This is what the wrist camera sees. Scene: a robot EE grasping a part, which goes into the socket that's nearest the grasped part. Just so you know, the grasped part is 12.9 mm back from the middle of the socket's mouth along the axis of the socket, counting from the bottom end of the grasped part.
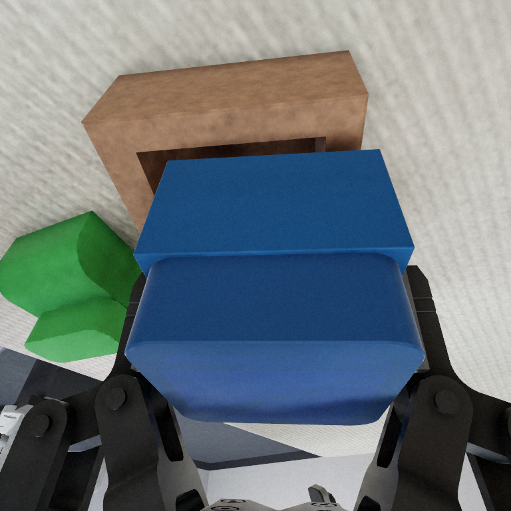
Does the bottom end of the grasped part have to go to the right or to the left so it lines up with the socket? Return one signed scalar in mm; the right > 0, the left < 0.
-13.1
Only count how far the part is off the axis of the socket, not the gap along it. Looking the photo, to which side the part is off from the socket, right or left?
Right
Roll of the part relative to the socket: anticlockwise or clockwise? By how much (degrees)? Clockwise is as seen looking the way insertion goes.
1° clockwise
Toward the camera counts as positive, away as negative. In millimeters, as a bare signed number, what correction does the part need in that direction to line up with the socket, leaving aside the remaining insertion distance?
-6.1
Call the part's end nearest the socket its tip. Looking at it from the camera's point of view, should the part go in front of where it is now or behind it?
behind
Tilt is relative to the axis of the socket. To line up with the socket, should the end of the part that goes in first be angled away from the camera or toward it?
away
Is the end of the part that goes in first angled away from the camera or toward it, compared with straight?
toward
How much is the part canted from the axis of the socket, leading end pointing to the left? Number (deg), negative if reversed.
0
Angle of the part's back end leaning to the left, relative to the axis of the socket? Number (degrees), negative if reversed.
0
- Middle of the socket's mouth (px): (241, 216)
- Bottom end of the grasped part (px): (275, 229)
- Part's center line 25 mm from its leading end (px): (274, 286)
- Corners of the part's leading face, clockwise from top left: (166, 160), (380, 148), (351, 278), (208, 280)
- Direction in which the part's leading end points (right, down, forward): [0.04, -0.77, 0.64]
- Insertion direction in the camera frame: [0.04, -0.75, 0.66]
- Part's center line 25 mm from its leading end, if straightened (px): (275, 284)
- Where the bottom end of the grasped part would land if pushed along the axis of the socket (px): (275, 206)
